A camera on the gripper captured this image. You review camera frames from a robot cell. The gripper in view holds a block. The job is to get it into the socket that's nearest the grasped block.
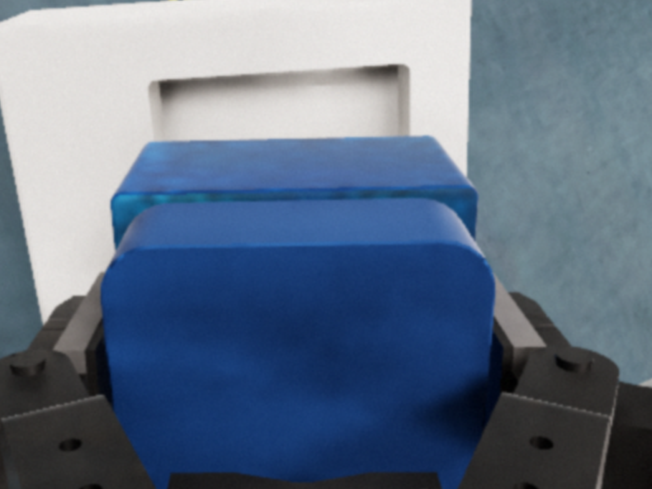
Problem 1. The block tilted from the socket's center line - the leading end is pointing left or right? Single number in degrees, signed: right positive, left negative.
1
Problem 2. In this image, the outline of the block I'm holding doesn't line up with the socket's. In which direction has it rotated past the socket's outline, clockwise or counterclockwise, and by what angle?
Clockwise, 2°.
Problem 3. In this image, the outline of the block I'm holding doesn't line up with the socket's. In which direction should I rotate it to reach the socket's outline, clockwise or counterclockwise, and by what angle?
Counterclockwise, 2°.
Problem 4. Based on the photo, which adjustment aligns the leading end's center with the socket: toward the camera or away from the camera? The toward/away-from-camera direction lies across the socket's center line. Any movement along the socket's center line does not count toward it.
Toward
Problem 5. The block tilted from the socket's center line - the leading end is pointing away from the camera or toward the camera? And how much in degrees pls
Away, 1°
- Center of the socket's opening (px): (285, 196)
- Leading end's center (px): (292, 274)
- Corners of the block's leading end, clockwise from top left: (141, 141), (439, 135), (425, 392), (162, 396)
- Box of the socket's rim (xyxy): [146, 63, 410, 314]
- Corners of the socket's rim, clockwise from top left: (146, 80), (410, 63), (410, 300), (175, 314)
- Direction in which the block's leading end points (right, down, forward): [0.01, -0.34, 0.94]
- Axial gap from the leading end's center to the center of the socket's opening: 28.1 mm
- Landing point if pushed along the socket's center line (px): (288, 227)
